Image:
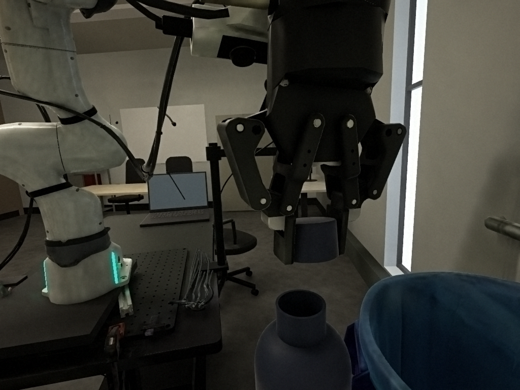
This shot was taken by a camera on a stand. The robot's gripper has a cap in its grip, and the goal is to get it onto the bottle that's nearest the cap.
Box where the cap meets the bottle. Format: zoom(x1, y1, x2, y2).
zoom(230, 210, 410, 390)
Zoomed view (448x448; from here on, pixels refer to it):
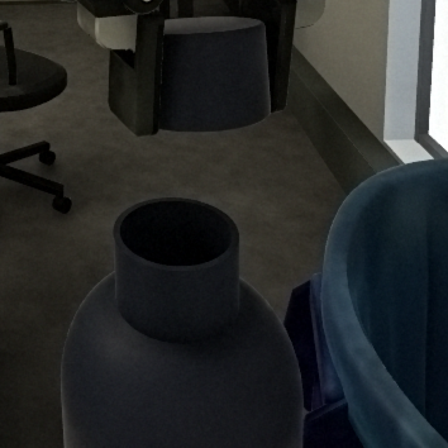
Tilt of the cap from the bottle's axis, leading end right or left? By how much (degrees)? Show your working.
Leading end at (200, 113)
20 mm back along its center line: (196, 50)
If it were straight, that would be at (200, 52)
The difference has a component of 3.6 px left
At about 3.28 px/mm, that's 3.6 / 3.28 = 1.1 mm
Its back end leans asin(1.1 / 20) = 3° that way, so its leading end points right
So: right, 3 degrees
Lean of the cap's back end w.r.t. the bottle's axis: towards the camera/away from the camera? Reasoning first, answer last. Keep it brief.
Leading end at (200, 113)
20 mm back along its center line: (196, 50)
If it were straight, that would be at (200, 52)
The difference has a component of 3.2 px away from the camera
At about 1.03 px/mm, that's 3.2 / 1.03 = 3.1 mm
Its back end leans asin(3.1 / 20) = 9° that way, so its leading end points towards the camera
So: away
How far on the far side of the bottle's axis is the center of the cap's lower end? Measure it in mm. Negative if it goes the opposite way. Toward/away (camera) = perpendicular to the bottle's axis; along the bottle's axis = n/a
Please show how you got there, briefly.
Leading end at (200, 113), bottle at (175, 230)
Gap along the axis ≈ 27.4 mm
Pushed straight on, it lands at (201, 194)
Its miss has a component of 37.5 px away from the camera
Scale that way ≈ 1.82 px/mm
Offset = 37.5 / 1.82 = 20.6 mm
So: 20.6
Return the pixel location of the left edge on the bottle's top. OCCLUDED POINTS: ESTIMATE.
(112, 227)
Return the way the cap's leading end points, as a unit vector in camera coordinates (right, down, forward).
[0.07, 1.00, 0.02]
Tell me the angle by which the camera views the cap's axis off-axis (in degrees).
75 degrees
